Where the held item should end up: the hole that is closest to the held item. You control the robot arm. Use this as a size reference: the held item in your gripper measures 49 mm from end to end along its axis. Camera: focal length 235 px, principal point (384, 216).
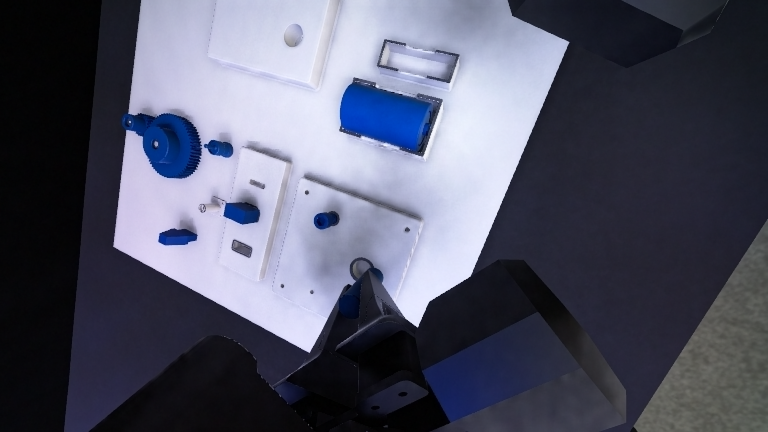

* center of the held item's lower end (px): (374, 276)
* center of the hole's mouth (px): (362, 270)
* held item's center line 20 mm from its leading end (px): (365, 287)
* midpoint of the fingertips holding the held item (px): (360, 282)
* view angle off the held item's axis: 27°
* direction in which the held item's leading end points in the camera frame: [0.25, -0.12, 0.96]
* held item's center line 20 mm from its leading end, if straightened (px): (365, 286)
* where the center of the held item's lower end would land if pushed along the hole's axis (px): (374, 276)
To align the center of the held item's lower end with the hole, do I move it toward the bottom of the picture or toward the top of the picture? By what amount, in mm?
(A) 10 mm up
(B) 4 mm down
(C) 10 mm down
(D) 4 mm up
D
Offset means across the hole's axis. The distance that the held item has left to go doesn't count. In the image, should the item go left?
Yes
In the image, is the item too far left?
No
